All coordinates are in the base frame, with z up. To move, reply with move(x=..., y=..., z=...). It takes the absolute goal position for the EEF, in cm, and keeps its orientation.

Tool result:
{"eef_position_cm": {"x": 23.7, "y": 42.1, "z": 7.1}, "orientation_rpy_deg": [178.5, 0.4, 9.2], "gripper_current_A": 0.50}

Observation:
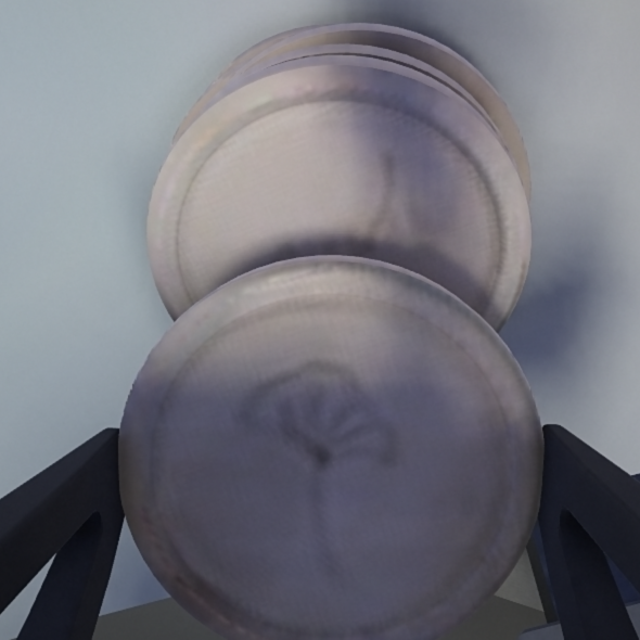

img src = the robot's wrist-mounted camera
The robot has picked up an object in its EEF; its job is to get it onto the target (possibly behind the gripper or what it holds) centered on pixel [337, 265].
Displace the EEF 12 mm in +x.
move(x=24.9, y=42.1, z=7.1)
